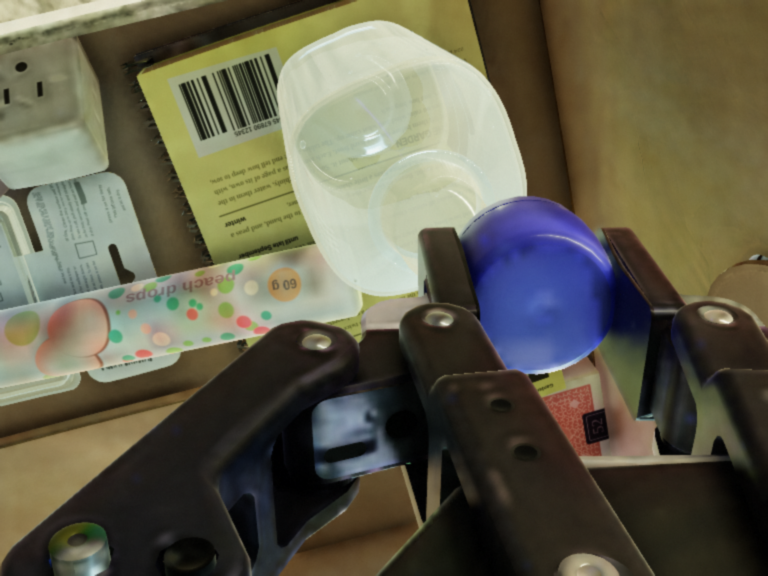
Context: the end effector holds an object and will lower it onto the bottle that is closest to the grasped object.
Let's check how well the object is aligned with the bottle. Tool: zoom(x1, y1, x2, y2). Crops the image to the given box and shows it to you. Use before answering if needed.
zoom(260, 20, 610, 370)
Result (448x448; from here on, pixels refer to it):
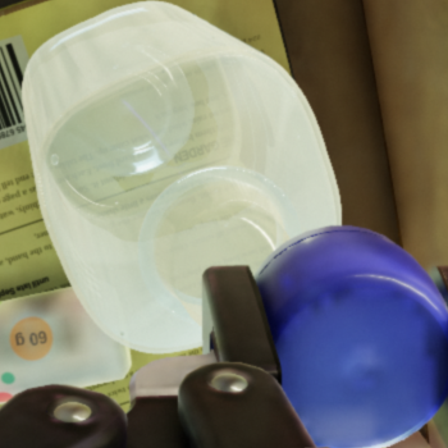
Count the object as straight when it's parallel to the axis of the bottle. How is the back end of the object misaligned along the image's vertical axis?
Tilted down
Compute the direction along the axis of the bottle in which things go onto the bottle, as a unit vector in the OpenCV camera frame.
[-0.14, -0.37, 0.92]
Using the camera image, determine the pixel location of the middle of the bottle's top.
[240, 278]
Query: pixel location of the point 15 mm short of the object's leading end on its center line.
[350, 349]
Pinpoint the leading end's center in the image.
[332, 308]
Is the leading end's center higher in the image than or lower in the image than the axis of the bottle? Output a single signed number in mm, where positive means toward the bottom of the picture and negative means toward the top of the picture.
-4.1
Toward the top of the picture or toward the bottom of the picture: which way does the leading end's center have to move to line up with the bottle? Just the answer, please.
down
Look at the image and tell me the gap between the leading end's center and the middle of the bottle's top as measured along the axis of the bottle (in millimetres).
28.1
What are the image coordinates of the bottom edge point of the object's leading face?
[326, 388]
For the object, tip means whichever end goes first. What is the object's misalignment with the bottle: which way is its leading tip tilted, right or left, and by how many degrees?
Right, 6 degrees
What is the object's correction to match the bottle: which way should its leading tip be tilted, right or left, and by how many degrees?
Left, 6 degrees
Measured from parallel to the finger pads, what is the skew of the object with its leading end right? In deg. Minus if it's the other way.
-1
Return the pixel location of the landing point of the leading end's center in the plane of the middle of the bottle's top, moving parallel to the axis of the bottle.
[288, 255]
